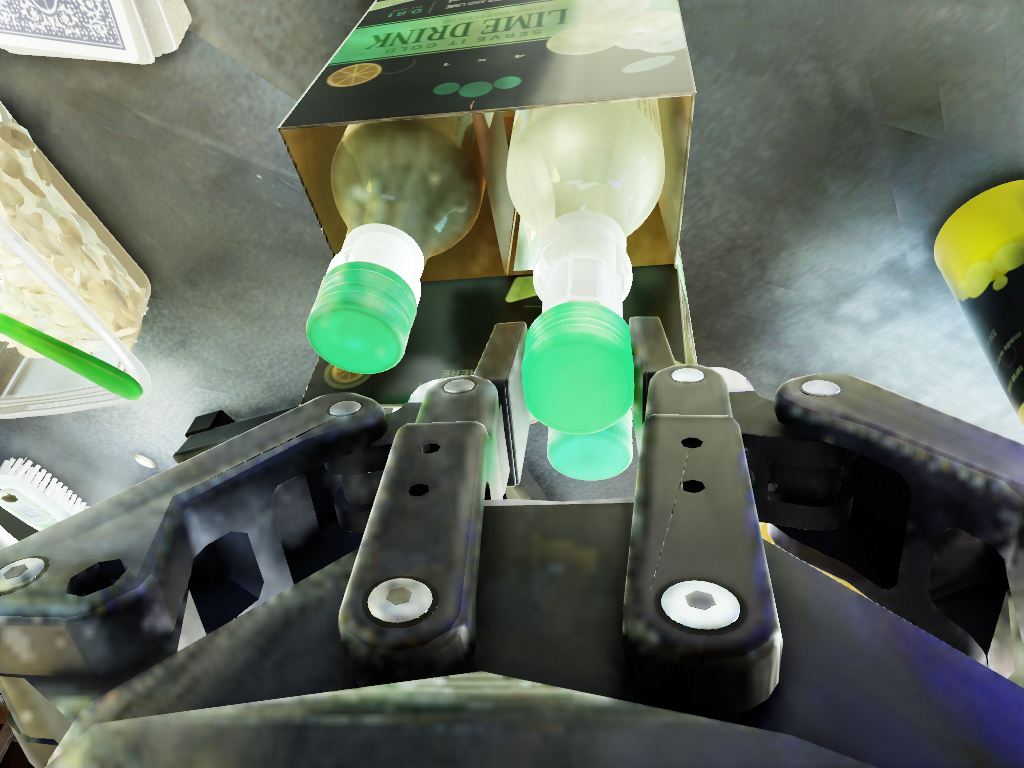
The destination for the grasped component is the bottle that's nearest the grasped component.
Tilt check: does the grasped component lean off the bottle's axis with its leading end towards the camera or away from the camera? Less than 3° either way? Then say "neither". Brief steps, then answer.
If it were straight, the grasped component would be seen about 45° from end-on
It's seen about 28° from end-on
Its back end leans 45 - 28 = 17° towards the camera, so its leading end points away from the camera
Final answer: away
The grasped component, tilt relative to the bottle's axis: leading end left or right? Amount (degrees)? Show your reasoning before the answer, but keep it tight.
Leading end at (579, 348)
10 mm back along its center line: (578, 369)
If it were straight, that would be at (578, 380)
The difference has a component of 0.5 px left
At about 4.57 px/mm, that's 0.5 / 4.57 = 0.1 mm
Its back end leans asin(0.1 / 10) = 1° that way, so its leading end points right
Final answer: right, 1°
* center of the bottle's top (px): (581, 326)
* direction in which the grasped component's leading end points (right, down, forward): [0.11, -0.52, 0.85]
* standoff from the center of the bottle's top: 7.6 mm
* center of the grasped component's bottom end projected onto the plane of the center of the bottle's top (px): (580, 325)
